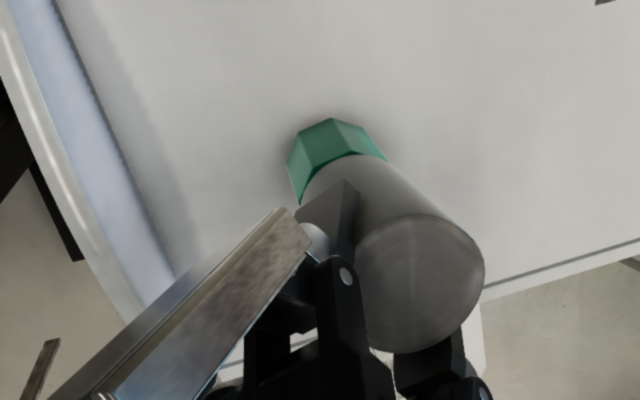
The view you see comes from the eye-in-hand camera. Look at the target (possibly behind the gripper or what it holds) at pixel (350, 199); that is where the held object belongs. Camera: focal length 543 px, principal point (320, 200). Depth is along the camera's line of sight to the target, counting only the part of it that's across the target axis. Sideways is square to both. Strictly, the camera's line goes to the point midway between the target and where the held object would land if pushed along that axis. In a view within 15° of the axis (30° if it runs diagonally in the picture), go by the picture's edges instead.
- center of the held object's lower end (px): (355, 208)
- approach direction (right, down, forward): [-0.18, -0.44, 0.88]
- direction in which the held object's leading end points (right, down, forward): [-0.19, -0.35, 0.92]
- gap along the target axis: 2.8 mm
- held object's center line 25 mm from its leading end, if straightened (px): (372, 241)
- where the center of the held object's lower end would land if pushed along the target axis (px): (353, 204)
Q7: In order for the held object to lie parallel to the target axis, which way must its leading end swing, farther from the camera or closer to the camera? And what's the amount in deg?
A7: 5° closer
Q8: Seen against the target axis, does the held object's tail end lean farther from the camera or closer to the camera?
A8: closer
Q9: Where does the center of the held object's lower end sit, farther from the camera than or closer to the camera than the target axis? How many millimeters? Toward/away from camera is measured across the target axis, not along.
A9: 2.6 mm farther
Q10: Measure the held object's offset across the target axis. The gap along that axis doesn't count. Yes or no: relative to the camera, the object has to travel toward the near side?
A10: Yes
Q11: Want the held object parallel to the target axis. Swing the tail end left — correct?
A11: yes
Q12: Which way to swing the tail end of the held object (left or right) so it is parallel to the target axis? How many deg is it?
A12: 3° left
